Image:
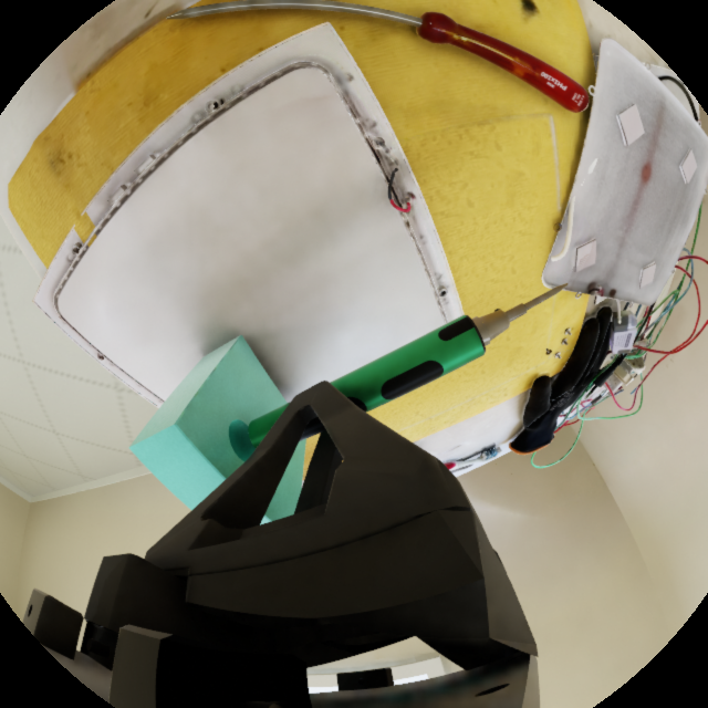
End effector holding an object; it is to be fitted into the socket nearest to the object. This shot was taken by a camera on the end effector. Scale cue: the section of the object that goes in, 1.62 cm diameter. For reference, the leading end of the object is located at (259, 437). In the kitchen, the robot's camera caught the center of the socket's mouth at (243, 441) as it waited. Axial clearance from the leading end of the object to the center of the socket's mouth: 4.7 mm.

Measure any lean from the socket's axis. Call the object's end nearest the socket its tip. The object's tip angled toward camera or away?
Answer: away

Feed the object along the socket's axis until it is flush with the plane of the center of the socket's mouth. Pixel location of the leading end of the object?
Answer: (251, 440)

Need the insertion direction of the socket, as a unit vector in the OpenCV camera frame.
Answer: [-0.90, 0.42, 0.12]

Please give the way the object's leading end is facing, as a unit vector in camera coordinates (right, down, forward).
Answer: [-0.87, 0.45, 0.22]

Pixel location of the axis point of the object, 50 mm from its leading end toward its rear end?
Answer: (362, 390)

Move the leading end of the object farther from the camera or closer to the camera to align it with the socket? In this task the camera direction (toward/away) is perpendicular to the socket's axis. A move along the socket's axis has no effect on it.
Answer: closer

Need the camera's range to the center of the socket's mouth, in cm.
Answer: 12.8 cm

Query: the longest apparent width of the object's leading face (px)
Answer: 37 px

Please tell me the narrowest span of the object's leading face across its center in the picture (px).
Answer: 21 px
